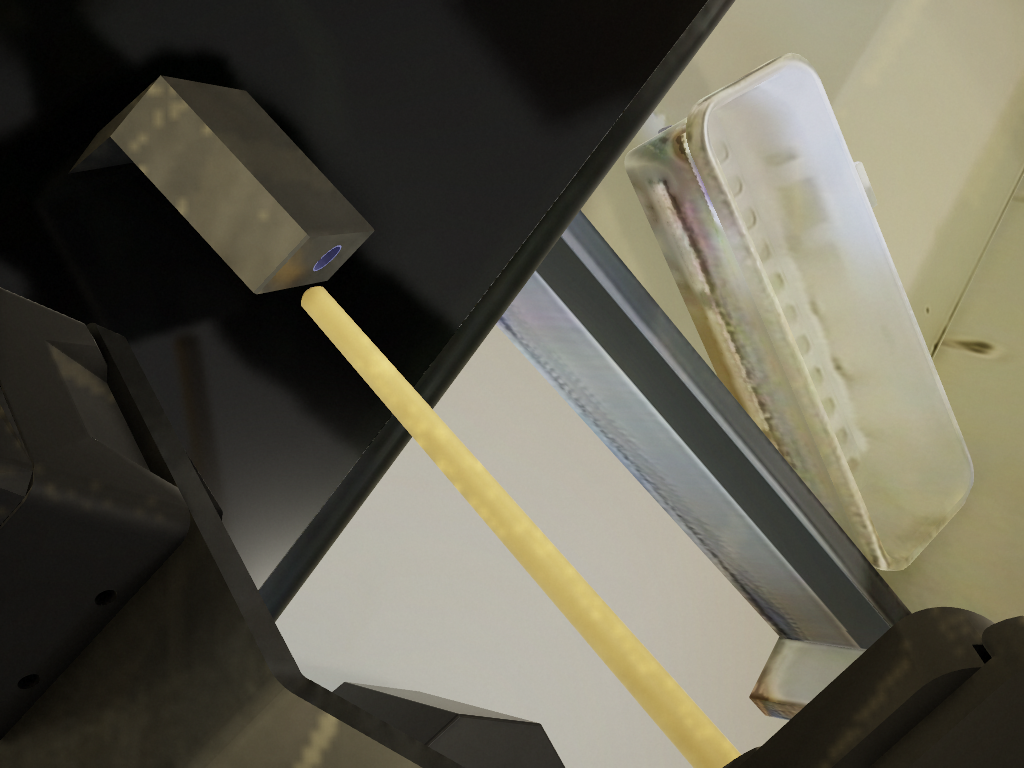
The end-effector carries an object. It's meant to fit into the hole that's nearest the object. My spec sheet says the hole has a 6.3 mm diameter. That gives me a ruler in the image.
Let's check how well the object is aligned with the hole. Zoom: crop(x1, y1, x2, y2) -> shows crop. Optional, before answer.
crop(240, 200, 450, 410)
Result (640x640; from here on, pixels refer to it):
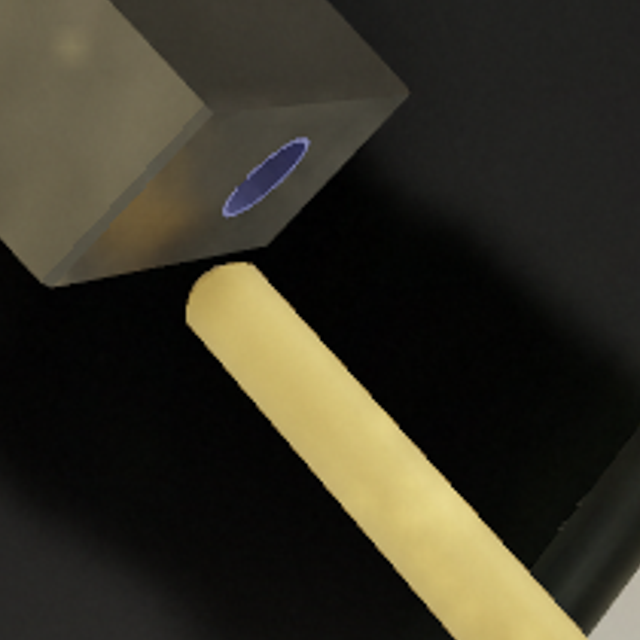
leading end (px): (212, 285)
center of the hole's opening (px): (265, 177)
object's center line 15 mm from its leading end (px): (358, 452)
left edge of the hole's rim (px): (226, 212)
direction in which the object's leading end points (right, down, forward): [-0.64, -0.69, 0.34]
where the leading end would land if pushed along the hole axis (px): (182, 252)

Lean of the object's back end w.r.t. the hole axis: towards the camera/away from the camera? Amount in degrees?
18° towards

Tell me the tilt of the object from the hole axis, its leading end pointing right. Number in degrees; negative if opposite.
1

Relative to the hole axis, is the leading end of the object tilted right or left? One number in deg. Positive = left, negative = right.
-1

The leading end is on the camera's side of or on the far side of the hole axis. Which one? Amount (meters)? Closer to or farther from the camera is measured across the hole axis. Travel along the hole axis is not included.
0.000 m
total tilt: 18°
